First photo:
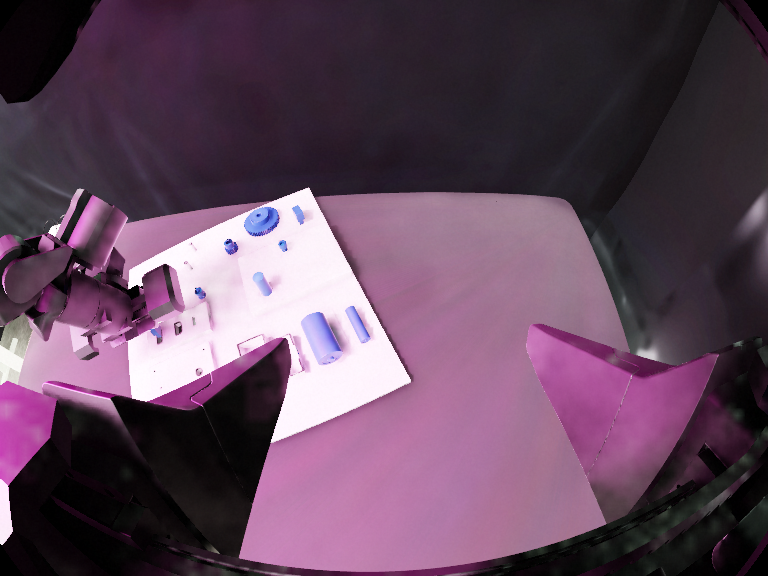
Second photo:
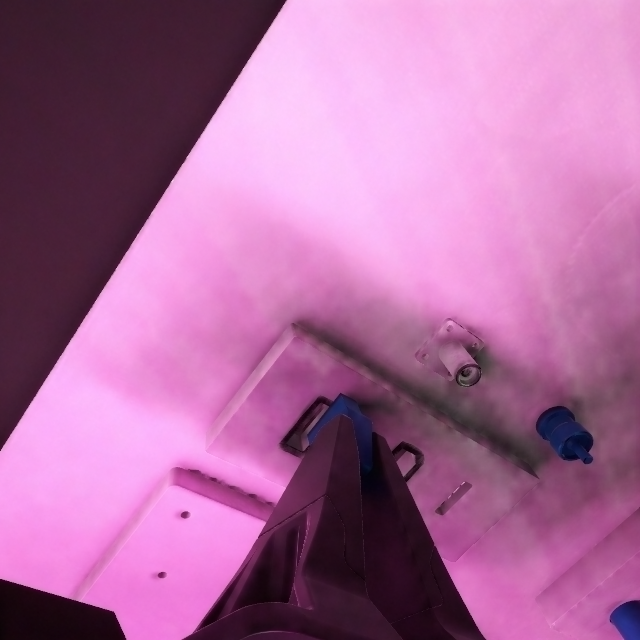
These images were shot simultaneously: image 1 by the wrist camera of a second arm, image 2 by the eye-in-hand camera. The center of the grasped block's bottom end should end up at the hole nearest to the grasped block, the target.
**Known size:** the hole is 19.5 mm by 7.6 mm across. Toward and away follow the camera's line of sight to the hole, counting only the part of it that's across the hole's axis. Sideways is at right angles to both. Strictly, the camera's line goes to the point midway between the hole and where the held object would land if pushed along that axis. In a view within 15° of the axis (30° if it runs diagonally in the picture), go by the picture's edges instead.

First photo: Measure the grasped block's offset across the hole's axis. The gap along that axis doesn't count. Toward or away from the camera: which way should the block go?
Toward the camera
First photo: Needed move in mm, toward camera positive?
3.8 mm
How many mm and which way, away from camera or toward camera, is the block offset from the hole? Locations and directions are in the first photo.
3.8 mm away from the camera.
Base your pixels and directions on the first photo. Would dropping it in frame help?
Yes
